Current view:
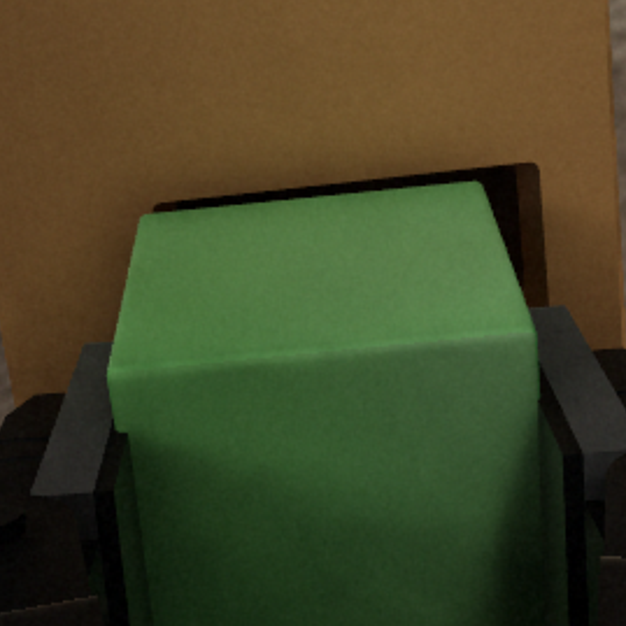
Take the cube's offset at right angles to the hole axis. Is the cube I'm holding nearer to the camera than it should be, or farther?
It's nearer than it should be.
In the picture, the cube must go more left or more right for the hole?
More right
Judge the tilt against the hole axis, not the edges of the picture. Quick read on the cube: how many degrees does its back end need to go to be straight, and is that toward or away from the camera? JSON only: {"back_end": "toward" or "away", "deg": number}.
{"back_end": "toward", "deg": 2}
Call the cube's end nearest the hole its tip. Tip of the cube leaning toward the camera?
Yes
